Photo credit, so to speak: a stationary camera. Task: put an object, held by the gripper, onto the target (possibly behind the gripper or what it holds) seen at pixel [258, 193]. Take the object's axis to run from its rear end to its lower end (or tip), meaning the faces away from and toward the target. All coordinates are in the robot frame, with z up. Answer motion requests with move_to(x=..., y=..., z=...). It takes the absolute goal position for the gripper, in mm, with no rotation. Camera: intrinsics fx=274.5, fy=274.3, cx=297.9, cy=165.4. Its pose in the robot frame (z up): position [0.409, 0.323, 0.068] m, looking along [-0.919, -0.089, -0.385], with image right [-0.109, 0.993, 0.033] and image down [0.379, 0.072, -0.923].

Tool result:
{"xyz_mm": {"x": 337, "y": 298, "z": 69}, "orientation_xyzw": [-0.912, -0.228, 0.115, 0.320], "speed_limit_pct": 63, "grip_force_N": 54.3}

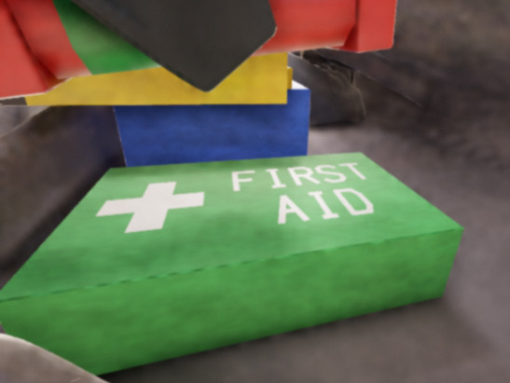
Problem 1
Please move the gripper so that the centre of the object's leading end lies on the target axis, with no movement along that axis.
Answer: move_to(x=336, y=307, z=69)
